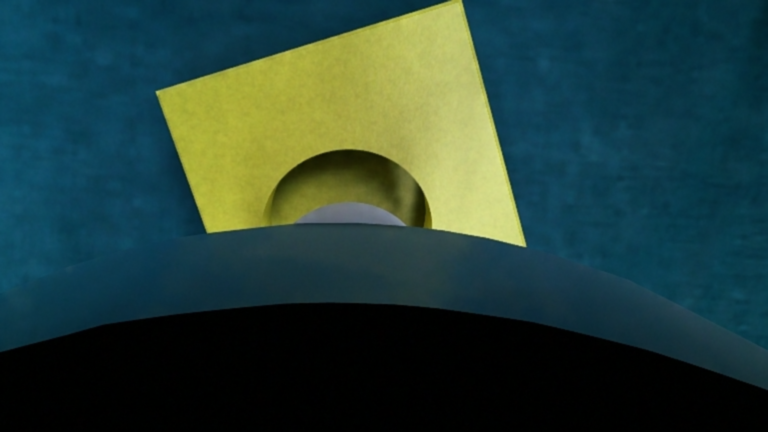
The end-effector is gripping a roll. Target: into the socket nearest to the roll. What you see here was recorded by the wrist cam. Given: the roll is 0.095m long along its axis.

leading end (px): (347, 277)
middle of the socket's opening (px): (346, 230)
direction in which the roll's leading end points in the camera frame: [-0.05, -0.10, 0.99]
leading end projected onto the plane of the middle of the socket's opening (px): (347, 270)
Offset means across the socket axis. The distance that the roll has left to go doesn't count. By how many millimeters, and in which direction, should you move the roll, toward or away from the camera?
12.8 mm toward the camera
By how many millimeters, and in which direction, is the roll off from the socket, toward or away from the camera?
12.8 mm away from the camera
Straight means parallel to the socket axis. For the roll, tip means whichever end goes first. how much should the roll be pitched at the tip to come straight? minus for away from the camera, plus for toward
+6.6°
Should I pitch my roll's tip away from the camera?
No.
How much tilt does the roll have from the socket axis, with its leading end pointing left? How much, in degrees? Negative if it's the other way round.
0.5
